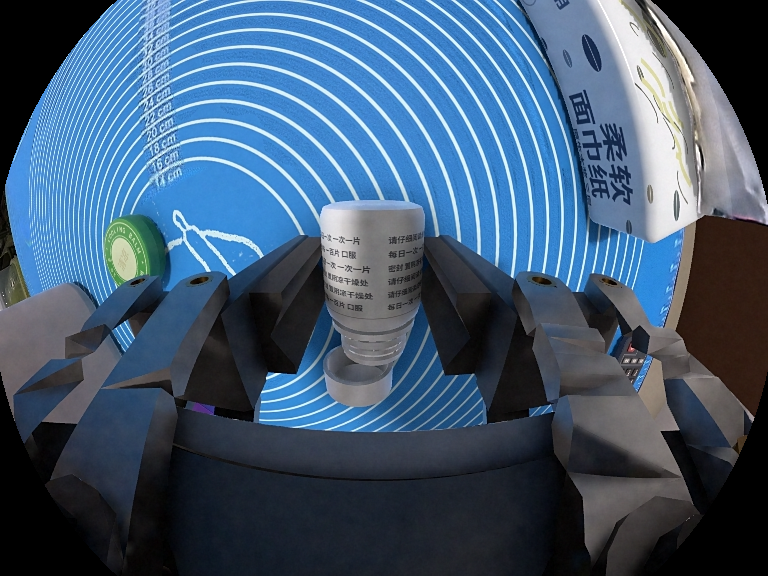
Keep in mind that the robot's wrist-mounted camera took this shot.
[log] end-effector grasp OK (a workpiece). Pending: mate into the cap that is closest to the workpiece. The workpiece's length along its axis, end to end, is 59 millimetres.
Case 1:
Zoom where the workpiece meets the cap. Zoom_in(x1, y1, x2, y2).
zoom_in(160, 160, 490, 490)
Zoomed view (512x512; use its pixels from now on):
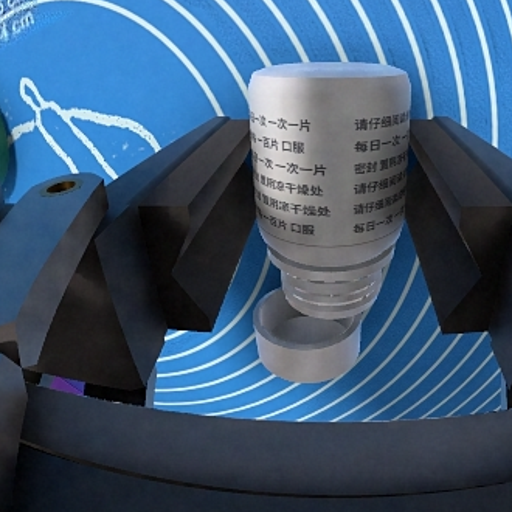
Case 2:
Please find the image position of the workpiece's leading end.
(331, 291)
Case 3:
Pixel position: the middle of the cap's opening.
(306, 311)
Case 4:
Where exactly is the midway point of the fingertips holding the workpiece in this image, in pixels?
(330, 159)
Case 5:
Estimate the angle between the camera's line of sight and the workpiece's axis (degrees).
55°
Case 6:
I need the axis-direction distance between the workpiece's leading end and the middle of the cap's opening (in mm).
10.1 mm
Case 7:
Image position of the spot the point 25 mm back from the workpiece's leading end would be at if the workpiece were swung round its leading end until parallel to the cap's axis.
(330, 207)
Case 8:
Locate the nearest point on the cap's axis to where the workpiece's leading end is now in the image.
(305, 283)
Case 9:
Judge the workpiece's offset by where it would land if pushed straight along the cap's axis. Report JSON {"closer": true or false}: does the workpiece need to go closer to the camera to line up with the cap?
{"closer": false}
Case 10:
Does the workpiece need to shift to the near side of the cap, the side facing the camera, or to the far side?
far
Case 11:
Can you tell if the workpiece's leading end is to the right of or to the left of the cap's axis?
right
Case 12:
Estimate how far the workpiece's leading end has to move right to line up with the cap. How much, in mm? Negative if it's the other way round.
-7.2
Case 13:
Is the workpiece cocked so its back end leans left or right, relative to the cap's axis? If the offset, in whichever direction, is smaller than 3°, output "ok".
ok
